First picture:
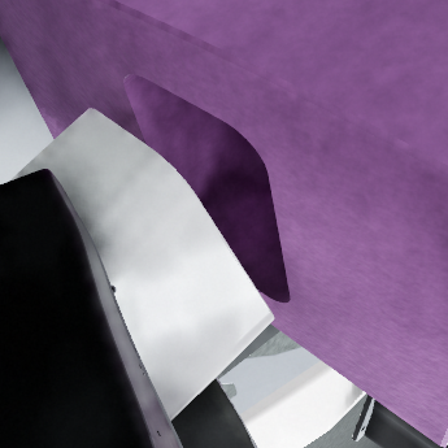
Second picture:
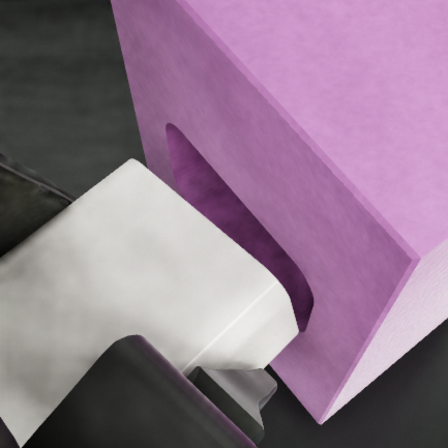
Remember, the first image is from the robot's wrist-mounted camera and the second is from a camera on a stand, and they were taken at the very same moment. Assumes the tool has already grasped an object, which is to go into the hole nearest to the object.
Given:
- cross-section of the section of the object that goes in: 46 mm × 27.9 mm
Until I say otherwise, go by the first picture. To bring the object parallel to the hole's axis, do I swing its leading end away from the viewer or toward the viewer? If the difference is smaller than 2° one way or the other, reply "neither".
Away
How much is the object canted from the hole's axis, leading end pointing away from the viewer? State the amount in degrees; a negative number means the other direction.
-8.6
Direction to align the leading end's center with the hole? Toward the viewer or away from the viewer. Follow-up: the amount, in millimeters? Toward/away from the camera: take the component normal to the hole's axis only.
Toward, 0.5 mm
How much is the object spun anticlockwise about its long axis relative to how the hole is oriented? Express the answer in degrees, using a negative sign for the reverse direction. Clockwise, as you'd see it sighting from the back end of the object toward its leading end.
9.5
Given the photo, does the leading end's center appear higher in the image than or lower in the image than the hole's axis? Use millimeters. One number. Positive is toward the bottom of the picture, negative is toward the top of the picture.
-0.6
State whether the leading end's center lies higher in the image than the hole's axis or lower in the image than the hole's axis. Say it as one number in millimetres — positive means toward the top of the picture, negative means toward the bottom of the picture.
0.6
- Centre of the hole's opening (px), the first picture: (212, 200)
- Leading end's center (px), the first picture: (187, 219)
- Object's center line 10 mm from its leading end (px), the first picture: (143, 262)
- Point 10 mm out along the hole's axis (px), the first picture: (170, 241)
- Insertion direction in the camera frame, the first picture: [0.67, -0.68, 0.30]
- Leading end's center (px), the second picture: (216, 248)
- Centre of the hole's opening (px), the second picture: (237, 232)
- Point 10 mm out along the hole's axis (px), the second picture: (196, 258)
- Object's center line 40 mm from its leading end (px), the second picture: (50, 391)
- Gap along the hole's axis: 5.3 mm
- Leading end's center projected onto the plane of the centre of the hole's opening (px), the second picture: (237, 234)
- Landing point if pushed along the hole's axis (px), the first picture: (209, 198)
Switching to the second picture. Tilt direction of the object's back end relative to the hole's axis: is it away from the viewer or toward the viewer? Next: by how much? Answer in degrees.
Away, 2.0°
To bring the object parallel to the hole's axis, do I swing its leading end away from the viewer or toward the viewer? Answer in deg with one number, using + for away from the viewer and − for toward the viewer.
2.0
